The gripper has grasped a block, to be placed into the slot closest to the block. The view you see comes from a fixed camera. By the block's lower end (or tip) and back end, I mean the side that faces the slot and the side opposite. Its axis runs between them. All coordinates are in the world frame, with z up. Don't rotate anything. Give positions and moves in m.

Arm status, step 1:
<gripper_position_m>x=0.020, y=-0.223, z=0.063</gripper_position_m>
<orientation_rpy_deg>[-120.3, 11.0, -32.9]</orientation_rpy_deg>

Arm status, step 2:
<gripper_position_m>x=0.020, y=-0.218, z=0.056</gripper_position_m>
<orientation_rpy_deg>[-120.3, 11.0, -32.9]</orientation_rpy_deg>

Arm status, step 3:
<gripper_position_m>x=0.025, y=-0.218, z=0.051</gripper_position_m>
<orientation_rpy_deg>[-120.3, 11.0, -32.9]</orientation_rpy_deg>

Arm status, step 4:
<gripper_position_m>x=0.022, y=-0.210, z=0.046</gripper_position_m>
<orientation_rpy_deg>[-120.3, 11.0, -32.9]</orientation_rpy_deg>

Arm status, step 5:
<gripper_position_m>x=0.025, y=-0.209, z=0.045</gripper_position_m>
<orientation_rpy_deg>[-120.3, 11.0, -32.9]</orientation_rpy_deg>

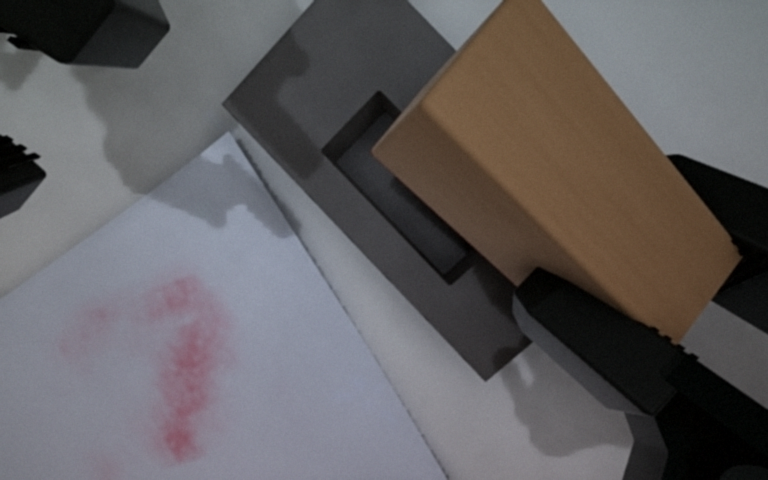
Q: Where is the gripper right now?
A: x=0.025, y=-0.209, z=0.045
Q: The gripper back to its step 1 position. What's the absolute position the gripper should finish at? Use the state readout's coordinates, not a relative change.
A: x=0.020, y=-0.223, z=0.063
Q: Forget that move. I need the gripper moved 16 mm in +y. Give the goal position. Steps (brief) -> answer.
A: Now at x=0.025, y=-0.209, z=0.045
Move by x=0.000, y=0.016, z=0.000
x: 0.025 + 0.000 = 0.025
y: -0.209 + 0.016 = -0.193
z: 0.045 + 0.000 = 0.045
=> x=0.025, y=-0.193, z=0.045
